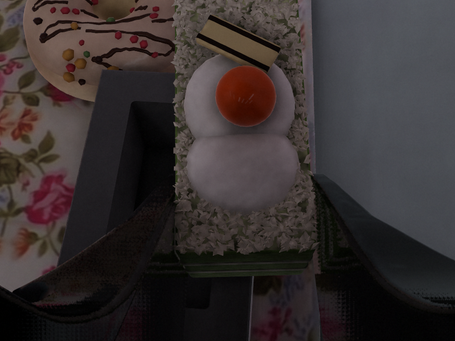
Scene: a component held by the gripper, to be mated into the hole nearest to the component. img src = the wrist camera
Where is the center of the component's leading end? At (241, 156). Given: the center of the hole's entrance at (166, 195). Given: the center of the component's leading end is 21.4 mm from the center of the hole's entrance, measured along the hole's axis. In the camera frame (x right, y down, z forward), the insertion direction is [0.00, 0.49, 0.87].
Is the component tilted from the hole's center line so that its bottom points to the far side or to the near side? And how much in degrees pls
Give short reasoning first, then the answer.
If it were straight, the component would be seen about 30° from end-on
It's seen about 19° from end-on
Its top leans 30 - 19 = 11° to the near side, so its bottom points to the far side
Answer: Far side, 11 degrees
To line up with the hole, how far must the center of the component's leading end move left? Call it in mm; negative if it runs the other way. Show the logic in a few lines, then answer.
Bottom at (241, 156), hole at (166, 195)
Gap along the axis ≈ 21.4 mm
Pushed straight in, it lands at (242, 193)
Its miss has a component of 75.5 px right
Scale that way ≈ 3.4 px/mm
Offset = 75.5 / 3.4 = 22.2 mm
Answer: +22.2
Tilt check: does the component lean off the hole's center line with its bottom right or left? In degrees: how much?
Right, 1 degree
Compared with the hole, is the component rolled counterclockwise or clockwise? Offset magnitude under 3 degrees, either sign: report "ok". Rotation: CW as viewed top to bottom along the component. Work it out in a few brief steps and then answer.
Across its bottom, its midline runs from (188, 158) to (295, 155)
Matched to the hole, that would run from (188, 153) to (295, 160)
So it's rolled about 6° counterclockwise
Answer: Counterclockwise
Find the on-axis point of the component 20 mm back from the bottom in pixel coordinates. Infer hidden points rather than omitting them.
(241, 129)
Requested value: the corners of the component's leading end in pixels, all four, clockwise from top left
(187, 52), (287, 49), (303, 274), (189, 279)
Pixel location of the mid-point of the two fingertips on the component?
(241, 171)
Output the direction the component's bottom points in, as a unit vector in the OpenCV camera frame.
[-0.01, 0.31, 0.95]
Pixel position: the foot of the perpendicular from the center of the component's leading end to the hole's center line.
(156, 159)
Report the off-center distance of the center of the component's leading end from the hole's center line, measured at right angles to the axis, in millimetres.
22.4 mm
